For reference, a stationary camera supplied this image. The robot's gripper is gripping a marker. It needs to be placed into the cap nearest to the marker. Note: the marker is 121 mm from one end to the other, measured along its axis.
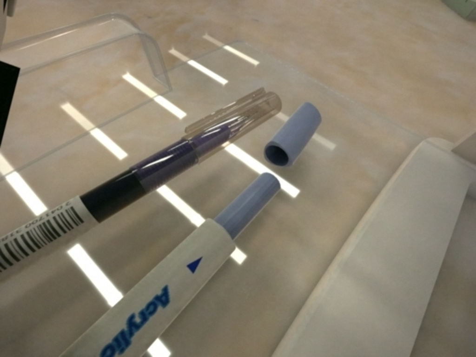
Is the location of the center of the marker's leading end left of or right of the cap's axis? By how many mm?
right, 4.1 mm
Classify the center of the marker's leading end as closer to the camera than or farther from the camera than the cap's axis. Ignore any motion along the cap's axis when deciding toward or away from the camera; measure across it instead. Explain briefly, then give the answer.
Leading end at [270, 182], cap at [276, 155]
Gap along the axis ≈ 9.8 mm
Pushed straight in, it lands at [282, 165]
Its miss has a component of 4.2 px farther from the camera
Scale that way ≈ 1.65 px/mm
Offset = 4.2 / 1.65 = 2.5 mm
=> farther
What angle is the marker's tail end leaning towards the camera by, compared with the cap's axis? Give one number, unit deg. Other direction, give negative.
4
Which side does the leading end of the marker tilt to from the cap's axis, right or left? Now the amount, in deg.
right, 6°
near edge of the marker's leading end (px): [275, 176]
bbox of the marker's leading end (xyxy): [260, 172, 280, 192]
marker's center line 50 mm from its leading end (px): [161, 293]
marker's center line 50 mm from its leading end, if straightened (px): [176, 308]
